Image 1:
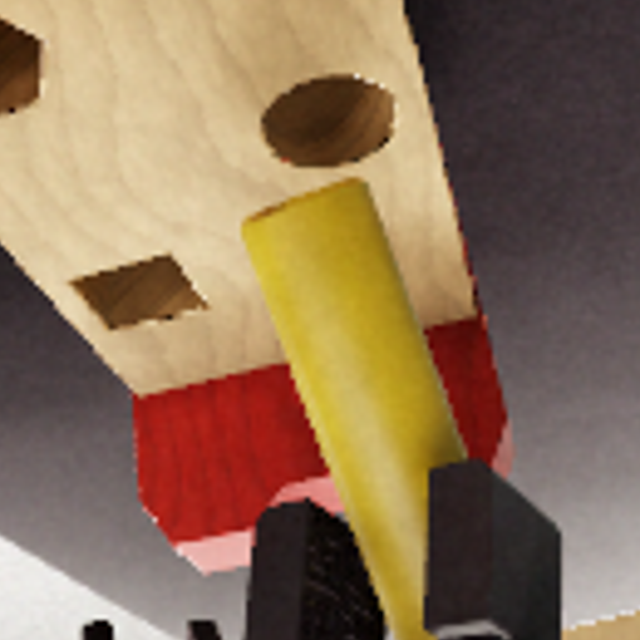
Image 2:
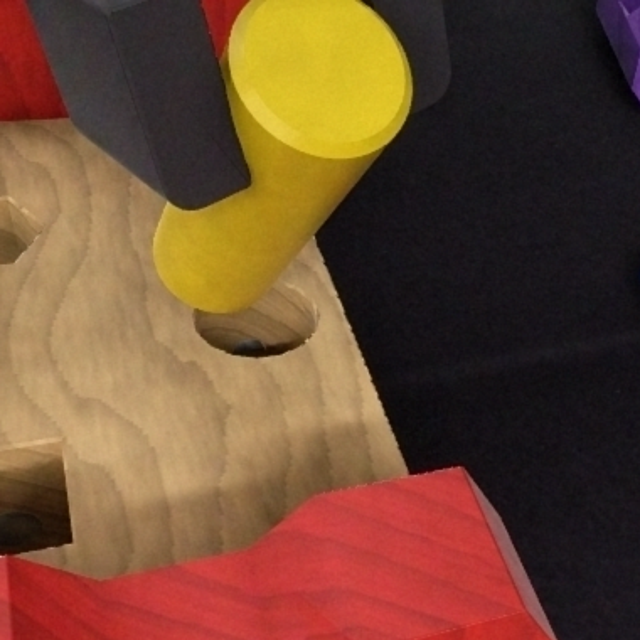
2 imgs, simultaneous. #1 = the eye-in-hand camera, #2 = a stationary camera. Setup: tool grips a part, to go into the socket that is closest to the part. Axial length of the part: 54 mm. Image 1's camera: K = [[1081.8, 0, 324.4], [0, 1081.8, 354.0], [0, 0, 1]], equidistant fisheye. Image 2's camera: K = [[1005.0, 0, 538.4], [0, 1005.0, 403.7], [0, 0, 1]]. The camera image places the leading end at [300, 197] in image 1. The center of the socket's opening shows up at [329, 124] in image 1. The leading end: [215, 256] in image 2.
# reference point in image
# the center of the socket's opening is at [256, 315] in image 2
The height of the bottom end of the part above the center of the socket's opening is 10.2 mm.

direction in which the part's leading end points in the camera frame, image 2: [-0.45, 0.17, 0.88]
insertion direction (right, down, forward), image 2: [-0.17, 0.70, 0.70]
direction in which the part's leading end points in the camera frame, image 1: [-0.35, -0.93, -0.10]

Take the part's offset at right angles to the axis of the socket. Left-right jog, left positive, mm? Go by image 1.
-5 mm

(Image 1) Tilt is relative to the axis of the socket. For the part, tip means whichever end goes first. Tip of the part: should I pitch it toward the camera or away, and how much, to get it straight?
Away, 35°
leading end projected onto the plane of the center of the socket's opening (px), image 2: [220, 316]
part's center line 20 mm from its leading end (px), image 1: [361, 361]
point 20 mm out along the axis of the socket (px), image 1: [355, 261]
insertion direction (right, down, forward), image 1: [-0.14, -0.87, 0.48]

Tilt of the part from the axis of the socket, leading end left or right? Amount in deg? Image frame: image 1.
11° left

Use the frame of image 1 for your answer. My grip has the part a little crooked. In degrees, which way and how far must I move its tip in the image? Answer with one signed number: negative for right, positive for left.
-11°
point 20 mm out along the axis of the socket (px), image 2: [252, 194]
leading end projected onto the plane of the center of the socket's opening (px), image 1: [289, 130]

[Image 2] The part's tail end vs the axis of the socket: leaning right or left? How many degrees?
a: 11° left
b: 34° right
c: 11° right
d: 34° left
c

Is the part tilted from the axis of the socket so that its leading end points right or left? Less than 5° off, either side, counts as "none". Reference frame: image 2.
left
